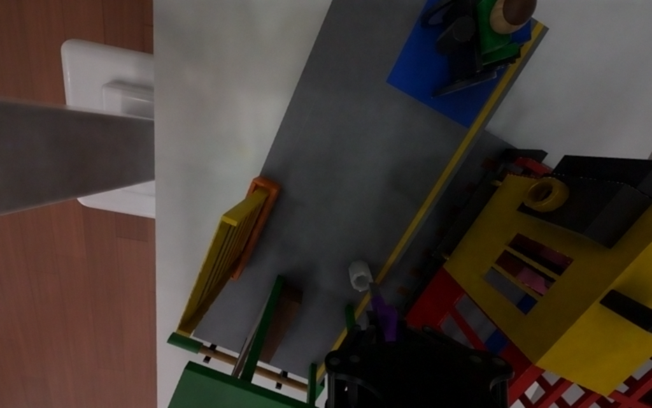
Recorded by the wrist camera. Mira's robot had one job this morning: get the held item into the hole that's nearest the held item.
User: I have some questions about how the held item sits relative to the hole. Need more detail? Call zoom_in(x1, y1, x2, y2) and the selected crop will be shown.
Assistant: zoom_in(320, 250, 420, 350)
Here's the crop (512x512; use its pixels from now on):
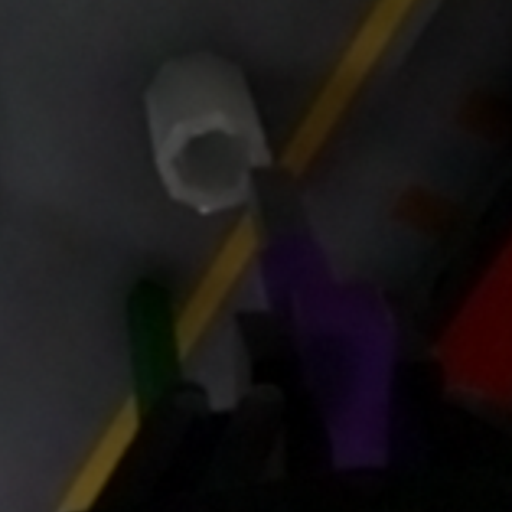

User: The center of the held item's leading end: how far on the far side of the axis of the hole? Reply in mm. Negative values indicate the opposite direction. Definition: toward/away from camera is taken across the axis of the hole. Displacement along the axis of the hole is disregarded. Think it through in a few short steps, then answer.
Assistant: Leading end at (265, 177), hole at (214, 162)
Gap along the axis ≈ 15.5 mm
Pushed straight in, it lands at (251, 130)
Its miss has a component of 21.9 px nearer to the camera
Scale that way ≈ 4.34 px/mm
Offset = 21.9 / 4.34 = 5.0 mm
So: -5.0

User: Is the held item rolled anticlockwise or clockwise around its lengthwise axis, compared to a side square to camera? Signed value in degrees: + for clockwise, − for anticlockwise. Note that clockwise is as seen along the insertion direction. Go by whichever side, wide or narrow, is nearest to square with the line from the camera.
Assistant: 17

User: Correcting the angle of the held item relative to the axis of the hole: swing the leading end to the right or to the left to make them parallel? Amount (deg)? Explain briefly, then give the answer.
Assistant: Leading end at (265, 177)
50 mm back along its center line: (329, 384)
If it were straight, that would be at (331, 384)
The difference has a component of 1.7 px to the left
At about 6.87 px/mm, that's 1.7 / 6.87 = 0.2 mm
Its back end leans asin(0.2 / 50) = 0° that way
So: 0°

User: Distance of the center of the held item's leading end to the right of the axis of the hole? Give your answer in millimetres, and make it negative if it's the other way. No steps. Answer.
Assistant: 8.8
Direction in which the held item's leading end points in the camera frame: [0.01, -0.26, 0.96]
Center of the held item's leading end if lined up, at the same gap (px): (226, 211)
